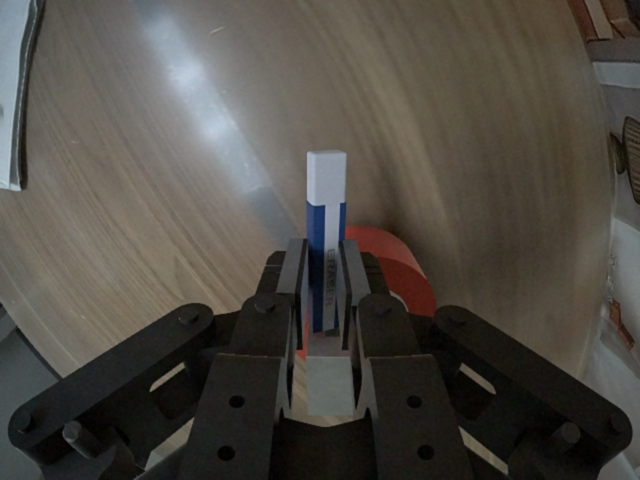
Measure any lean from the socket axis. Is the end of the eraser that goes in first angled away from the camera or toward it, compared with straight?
away
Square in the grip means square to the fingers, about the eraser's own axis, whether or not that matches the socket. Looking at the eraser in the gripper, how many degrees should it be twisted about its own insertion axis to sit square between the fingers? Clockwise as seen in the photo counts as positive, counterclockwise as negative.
21°
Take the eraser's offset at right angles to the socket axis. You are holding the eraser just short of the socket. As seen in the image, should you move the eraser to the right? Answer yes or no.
Yes
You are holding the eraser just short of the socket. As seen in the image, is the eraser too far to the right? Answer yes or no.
No
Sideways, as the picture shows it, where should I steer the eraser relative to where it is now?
Further right
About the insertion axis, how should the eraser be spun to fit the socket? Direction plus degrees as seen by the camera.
CW 22°
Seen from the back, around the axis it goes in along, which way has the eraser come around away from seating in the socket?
Counterclockwise
